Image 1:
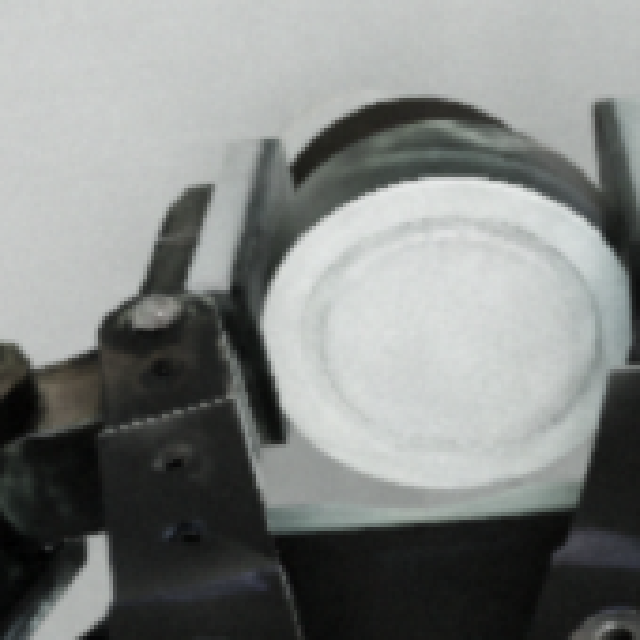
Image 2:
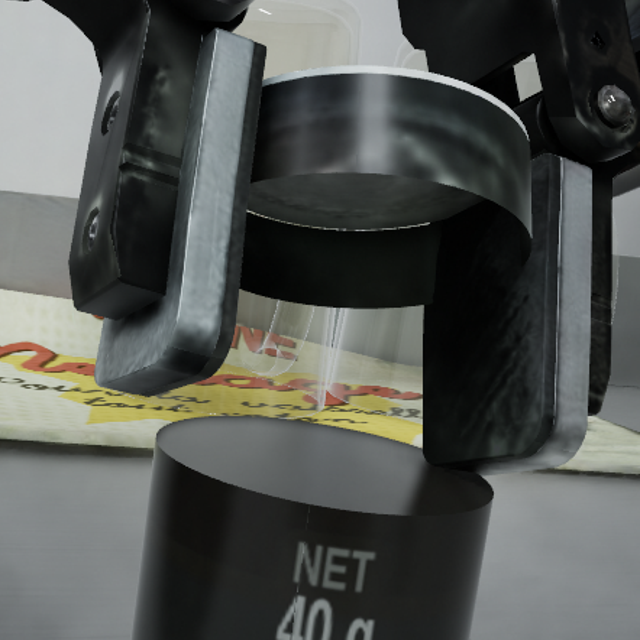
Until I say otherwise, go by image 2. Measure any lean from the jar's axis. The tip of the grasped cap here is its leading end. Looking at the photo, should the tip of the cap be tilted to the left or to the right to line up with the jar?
To the left.
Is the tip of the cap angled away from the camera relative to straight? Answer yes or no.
no
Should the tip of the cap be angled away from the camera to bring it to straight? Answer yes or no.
yes
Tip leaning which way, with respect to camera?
Toward the camera.
